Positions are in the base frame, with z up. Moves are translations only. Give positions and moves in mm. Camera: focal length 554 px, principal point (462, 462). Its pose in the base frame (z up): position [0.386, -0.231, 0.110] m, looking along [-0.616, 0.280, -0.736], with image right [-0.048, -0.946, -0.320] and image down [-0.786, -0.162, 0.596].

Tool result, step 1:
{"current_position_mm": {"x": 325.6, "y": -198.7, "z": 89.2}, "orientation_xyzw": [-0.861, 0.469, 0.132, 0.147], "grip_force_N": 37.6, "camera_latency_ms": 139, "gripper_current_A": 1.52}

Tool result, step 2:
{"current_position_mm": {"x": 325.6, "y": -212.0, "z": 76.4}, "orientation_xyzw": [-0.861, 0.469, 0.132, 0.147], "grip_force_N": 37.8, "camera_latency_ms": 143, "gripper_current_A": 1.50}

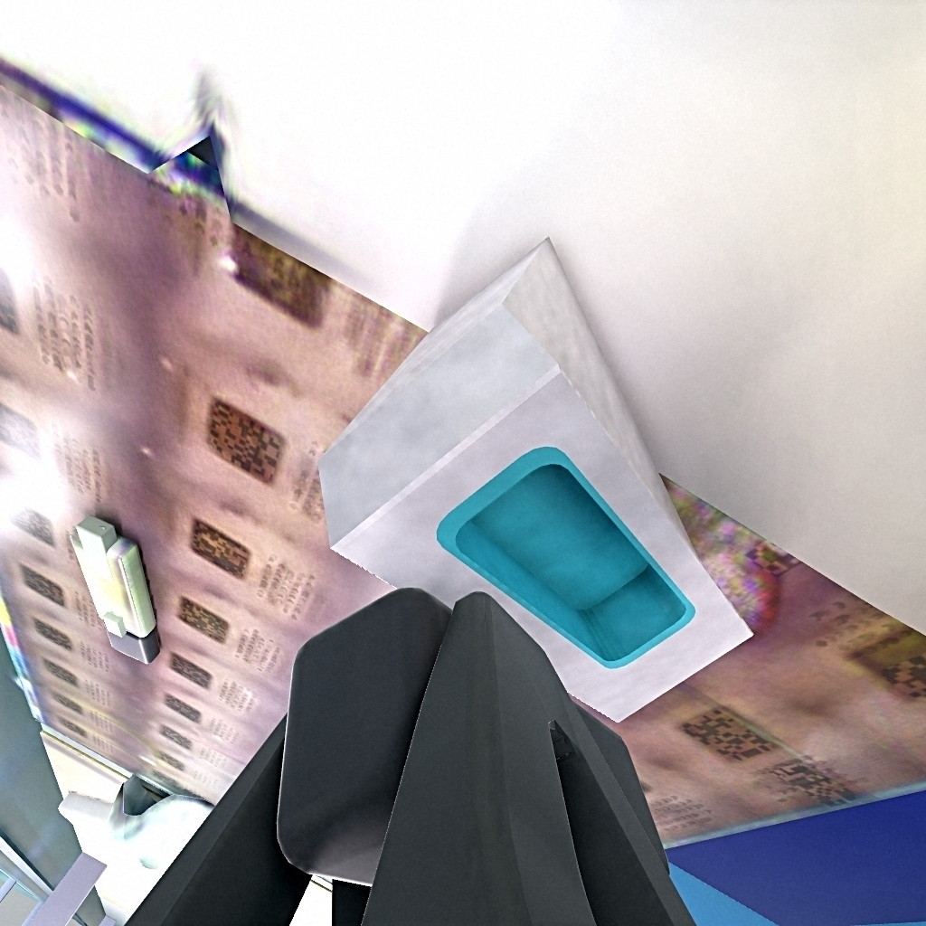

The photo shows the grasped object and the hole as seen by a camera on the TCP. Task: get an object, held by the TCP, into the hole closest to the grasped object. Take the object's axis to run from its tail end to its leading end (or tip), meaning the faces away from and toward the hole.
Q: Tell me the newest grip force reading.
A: 37.8 N
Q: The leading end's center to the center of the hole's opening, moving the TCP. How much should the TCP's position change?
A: {"x": -3.2, "y": -10.4, "z": -25.8}
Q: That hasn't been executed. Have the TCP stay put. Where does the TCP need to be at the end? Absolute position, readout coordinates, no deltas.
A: {"x": 325.6, "y": -212.0, "z": 76.4}
